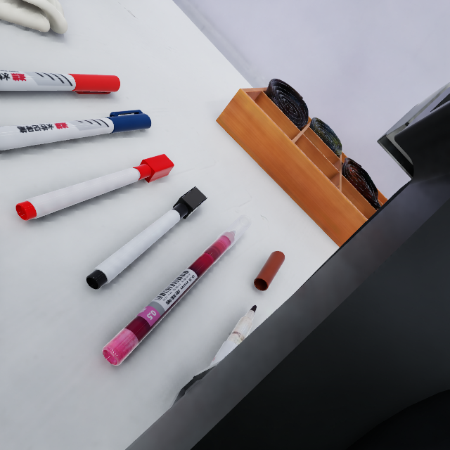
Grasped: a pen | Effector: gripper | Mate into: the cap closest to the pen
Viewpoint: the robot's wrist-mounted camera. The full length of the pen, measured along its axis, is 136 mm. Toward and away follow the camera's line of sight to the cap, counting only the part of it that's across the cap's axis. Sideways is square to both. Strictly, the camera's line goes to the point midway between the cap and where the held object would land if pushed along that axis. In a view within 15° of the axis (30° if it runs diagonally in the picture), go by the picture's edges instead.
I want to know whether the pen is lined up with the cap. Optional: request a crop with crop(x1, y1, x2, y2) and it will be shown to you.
crop(210, 260, 310, 360)
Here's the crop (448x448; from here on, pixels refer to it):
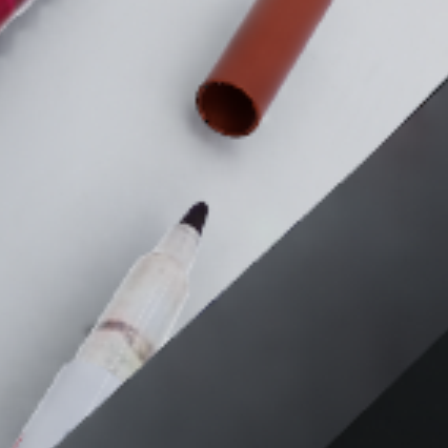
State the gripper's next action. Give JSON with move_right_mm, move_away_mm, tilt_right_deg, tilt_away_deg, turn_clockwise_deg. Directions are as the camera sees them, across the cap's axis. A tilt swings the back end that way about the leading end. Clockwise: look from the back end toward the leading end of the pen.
{"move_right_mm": -4.3, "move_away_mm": -1.1, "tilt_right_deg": 0, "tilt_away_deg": 0, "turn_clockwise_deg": 0}
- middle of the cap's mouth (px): (227, 109)
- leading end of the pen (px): (203, 204)
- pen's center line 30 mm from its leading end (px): (118, 354)
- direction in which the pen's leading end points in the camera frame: [0.45, -0.38, 0.81]
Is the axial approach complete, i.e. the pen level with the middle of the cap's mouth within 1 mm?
no
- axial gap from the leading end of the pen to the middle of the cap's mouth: 19.3 mm
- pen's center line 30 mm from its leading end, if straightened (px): (117, 352)
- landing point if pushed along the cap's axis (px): (247, 129)
